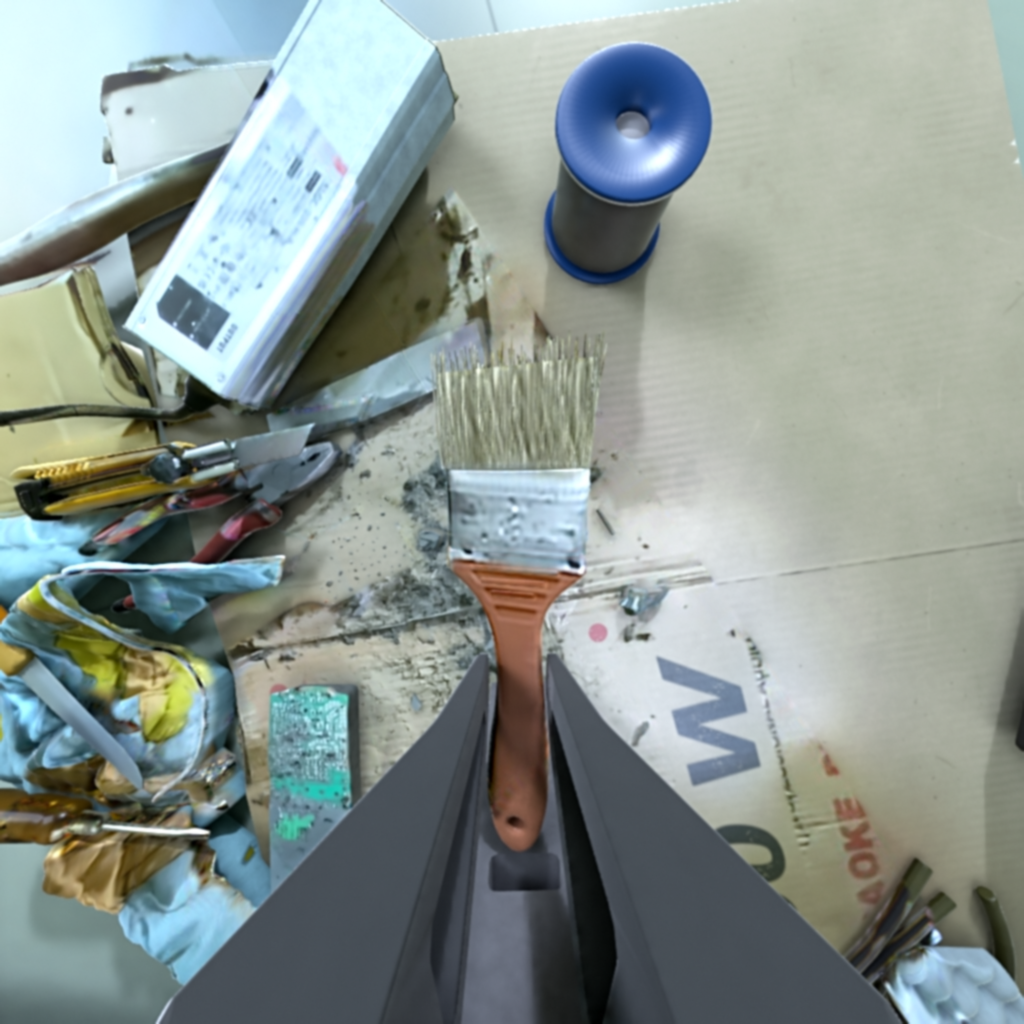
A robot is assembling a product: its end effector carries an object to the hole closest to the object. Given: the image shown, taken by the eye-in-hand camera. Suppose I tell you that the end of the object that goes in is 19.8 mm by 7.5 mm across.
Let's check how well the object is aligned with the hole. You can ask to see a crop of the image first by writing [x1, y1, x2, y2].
[330, 620, 730, 1020]
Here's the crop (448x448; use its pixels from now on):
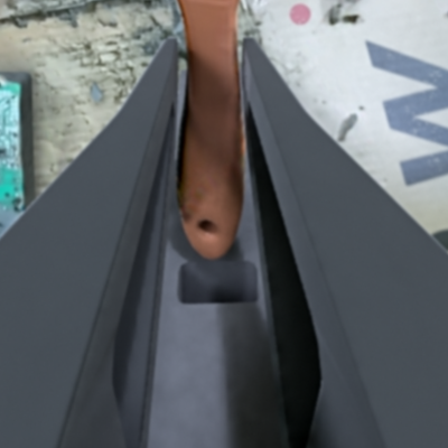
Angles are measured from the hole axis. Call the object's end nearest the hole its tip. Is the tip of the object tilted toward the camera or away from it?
away
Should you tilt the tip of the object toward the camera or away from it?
toward
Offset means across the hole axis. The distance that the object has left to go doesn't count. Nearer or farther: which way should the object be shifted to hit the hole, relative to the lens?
Nearer
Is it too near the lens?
No
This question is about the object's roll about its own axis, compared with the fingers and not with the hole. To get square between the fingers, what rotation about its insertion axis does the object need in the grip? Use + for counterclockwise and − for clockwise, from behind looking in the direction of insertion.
12°
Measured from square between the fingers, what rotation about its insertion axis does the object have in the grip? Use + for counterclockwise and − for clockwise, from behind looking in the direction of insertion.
-12°
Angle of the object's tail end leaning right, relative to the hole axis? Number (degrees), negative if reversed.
+1
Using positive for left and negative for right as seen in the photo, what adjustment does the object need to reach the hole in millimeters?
-2 mm
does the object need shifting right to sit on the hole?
yes
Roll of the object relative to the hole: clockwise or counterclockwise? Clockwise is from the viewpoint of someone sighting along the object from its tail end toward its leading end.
clockwise
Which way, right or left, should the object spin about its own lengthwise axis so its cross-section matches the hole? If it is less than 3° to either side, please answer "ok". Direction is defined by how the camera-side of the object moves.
right
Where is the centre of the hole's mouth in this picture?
[218, 281]
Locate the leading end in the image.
[210, 247]
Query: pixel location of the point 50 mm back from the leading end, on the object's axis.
[209, 101]
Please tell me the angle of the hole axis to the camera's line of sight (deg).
42°
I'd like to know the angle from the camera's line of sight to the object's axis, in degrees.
35°
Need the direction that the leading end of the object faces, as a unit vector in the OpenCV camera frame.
[0.01, 0.98, 0.17]
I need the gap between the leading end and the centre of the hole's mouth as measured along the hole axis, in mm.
4 mm
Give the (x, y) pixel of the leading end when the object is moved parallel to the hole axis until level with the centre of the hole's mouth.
[211, 262]
